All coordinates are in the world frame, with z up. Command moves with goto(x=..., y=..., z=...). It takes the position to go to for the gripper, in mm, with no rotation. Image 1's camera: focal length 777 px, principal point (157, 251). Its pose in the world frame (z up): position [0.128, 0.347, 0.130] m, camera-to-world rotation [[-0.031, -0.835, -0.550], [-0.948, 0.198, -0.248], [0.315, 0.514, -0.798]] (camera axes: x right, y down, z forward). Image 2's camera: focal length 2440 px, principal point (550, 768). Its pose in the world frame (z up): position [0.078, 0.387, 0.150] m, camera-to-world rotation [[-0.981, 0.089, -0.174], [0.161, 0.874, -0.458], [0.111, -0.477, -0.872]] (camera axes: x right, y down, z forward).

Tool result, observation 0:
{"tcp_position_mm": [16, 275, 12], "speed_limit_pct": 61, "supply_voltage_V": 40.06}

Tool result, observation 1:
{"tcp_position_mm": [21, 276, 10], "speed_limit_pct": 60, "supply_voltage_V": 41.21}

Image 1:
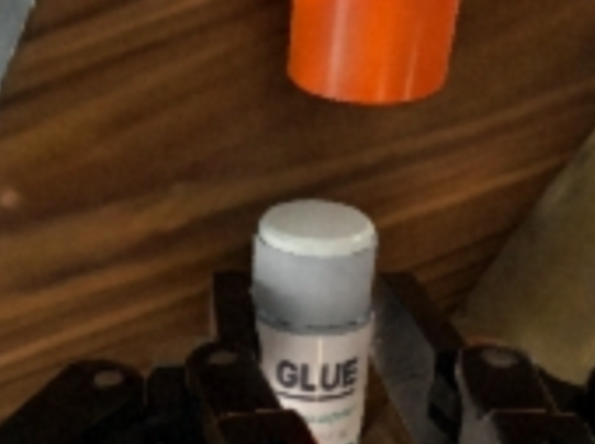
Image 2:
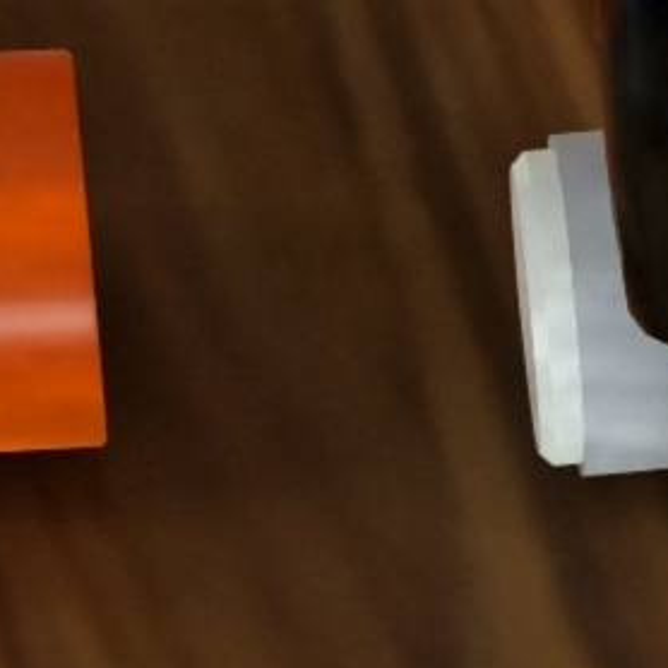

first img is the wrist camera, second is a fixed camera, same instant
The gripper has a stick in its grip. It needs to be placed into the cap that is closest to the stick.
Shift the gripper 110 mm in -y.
goto(x=21, y=166, z=10)
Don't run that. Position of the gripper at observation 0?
[16, 275, 12]
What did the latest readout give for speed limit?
60%
